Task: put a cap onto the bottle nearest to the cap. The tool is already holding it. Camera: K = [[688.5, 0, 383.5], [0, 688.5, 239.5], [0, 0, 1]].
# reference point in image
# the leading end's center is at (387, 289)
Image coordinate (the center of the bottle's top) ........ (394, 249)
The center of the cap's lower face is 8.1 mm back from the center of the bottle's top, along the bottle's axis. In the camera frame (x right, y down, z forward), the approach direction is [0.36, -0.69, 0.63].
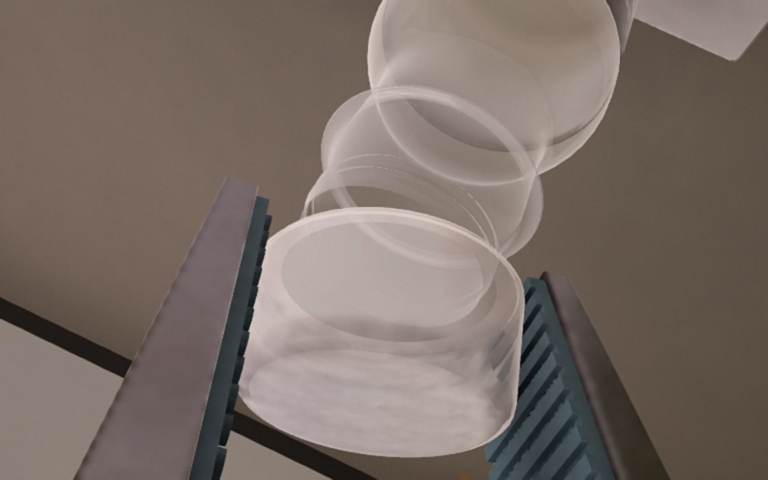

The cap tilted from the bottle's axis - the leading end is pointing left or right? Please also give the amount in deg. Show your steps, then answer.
Leading end at (387, 289)
20 mm back along its center line: (371, 408)
If it were straight, that would be at (336, 394)
The difference has a component of 38.0 px right
At about 7.16 px/mm, that's 38.0 / 7.16 = 5.3 mm
Its tail end leans asin(5.3 / 20) = 15° that way, so its leading end points left
Answer: left, 15 degrees
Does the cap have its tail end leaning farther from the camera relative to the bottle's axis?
yes
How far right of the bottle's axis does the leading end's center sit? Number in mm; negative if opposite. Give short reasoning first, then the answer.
Leading end at (387, 289), bottle at (394, 249)
Gap along the axis ≈ 8.1 mm
Pushed straight on, it lands at (404, 253)
Its miss has a component of 11.4 px right
Scale that way ≈ 6.05 px/mm
Offset = 11.4 / 6.05 = 1.9 mm
Answer: 1.9
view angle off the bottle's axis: 51 degrees
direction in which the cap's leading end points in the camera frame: [0.11, -0.80, 0.60]
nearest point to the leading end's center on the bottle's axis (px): (376, 284)
